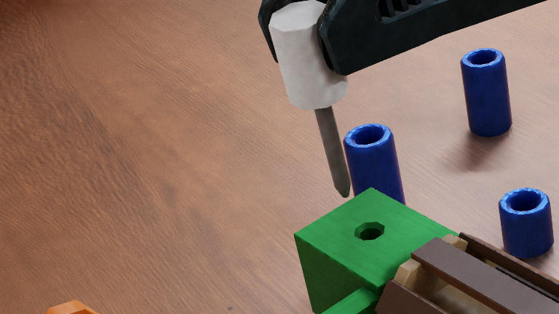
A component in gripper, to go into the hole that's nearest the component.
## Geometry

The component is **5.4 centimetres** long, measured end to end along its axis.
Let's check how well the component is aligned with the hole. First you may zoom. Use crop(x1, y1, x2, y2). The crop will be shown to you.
crop(230, 80, 430, 280)
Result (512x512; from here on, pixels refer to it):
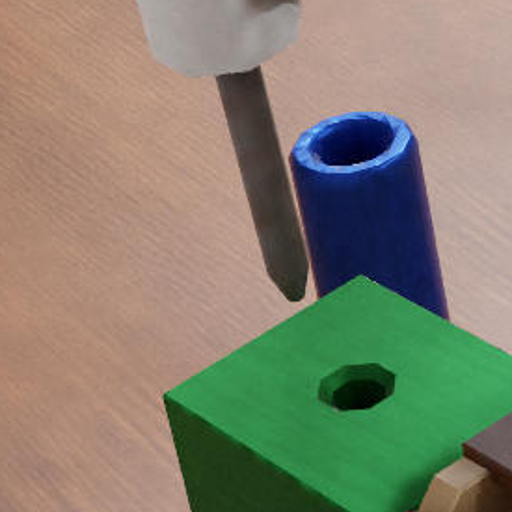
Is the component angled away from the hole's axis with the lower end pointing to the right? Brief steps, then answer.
Lower end at (296, 298)
30 mm back along its center line: (233, 52)
If it were straight, that would be at (242, 43)
The difference has a component of 11.1 px to the left
At about 10.48 px/mm, that's 11.1 / 10.48 = 1.1 mm
Its upper end leans asin(1.1 / 30) = 2° that way, so its lower end points to the right
=> Yes
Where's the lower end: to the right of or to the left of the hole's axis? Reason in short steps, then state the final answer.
Lower end at (296, 298), hole at (356, 387)
Gap along the axis ≈ 13.2 mm
Pushed straight in, it lands at (318, 402)
Its miss has a component of 40.2 px to the left
Scale that way ≈ 9.67 px/mm
Offset = 40.2 / 9.67 = 4.2 mm
=> Left
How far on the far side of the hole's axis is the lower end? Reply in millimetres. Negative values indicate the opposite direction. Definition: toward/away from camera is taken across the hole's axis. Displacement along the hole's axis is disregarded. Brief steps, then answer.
Lower end at (296, 298), hole at (356, 387)
Gap along the axis ≈ 13.2 mm
Pushed straight in, it lands at (318, 402)
Its miss has a component of 7.4 px nearer to the camera
Scale that way ≈ 5.64 px/mm
Offset = 7.4 / 5.64 = 1.3 mm
=> -1.3
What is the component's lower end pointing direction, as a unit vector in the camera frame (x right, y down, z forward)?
[0.24, 0.80, 0.55]
